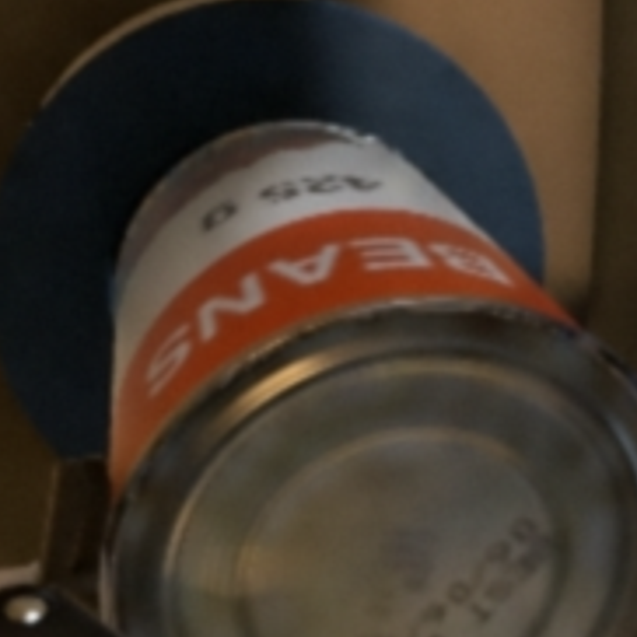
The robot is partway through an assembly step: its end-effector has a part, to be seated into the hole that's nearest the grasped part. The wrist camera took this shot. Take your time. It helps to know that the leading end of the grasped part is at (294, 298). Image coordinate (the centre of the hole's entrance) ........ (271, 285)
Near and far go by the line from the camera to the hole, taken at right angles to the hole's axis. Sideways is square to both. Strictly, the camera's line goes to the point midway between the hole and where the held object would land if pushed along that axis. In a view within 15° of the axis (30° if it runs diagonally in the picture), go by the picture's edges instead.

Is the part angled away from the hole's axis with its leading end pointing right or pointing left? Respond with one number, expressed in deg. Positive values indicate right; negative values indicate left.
1

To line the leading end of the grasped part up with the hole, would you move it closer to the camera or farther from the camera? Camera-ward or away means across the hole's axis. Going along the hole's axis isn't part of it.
Farther

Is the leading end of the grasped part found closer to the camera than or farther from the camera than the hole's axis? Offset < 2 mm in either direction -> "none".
Closer

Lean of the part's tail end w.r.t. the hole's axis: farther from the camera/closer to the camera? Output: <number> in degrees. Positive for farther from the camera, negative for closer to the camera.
1
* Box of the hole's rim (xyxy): [109, 123, 430, 434]
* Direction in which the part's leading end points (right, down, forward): [-0.03, -0.35, 0.94]
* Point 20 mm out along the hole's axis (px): (282, 311)

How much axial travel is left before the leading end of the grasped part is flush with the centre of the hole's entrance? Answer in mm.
Can't tell exactly from this far: probably 3 to 31 mm. A closer look would settle it.
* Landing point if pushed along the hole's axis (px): (279, 263)
